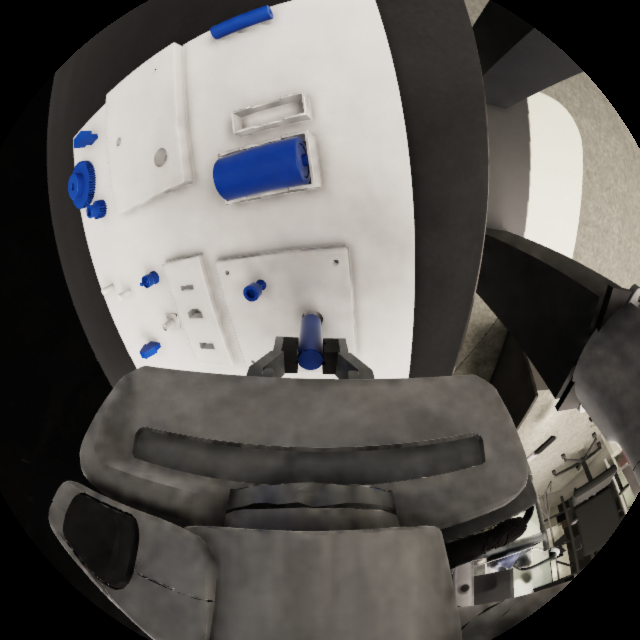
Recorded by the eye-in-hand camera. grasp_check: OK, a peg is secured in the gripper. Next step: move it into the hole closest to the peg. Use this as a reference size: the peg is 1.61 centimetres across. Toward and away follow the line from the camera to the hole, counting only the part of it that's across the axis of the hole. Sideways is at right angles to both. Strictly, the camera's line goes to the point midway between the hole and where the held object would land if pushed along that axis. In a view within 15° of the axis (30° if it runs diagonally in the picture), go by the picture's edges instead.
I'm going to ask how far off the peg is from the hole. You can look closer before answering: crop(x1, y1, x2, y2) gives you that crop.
crop(260, 280, 360, 380)
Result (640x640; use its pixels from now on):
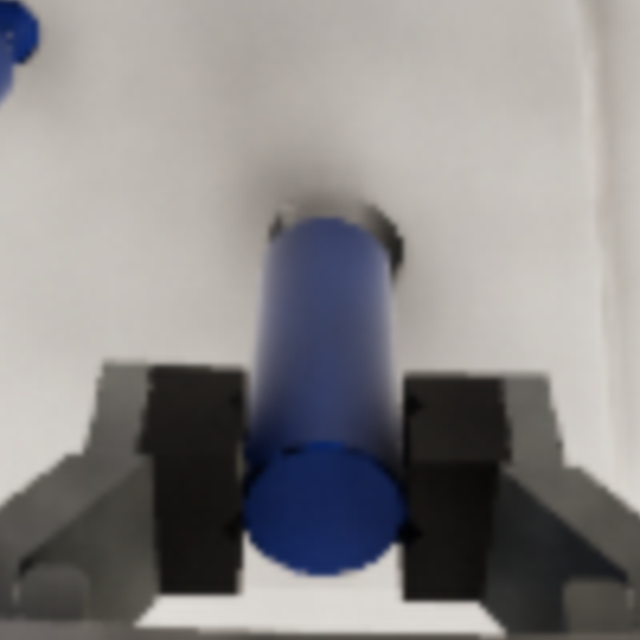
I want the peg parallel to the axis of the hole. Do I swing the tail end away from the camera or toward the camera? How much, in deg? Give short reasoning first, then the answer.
Leading end at [324, 274]
30 mm back along its center line: [323, 407]
If it were straight, that would be at [261, 410]
The difference has a component of 24.6 px toward the camera
At about 7.5 px/mm, that's 24.6 / 7.5 = 3.3 mm
Its tail end leans asin(3.3 / 30) = 6° that way, so its leading end points away from the camera
Final answer: away, 6°
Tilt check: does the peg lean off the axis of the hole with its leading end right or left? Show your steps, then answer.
Leading end at [324, 274]
30 mm back along its center line: [323, 407]
If it were straight, that would be at [261, 410]
The difference has a component of 55.4 px right
At about 9.41 px/mm, that's 55.4 / 9.41 = 5.9 mm
Its tail end leans asin(5.9 / 30) = 11° that way, so its leading end points left
Final answer: left
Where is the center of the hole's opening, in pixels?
[335, 253]
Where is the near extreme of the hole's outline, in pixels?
[361, 198]
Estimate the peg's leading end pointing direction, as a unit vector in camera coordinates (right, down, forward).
[-0.03, -0.46, 0.89]
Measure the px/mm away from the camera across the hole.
6.9
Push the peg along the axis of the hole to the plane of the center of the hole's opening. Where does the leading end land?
[333, 257]
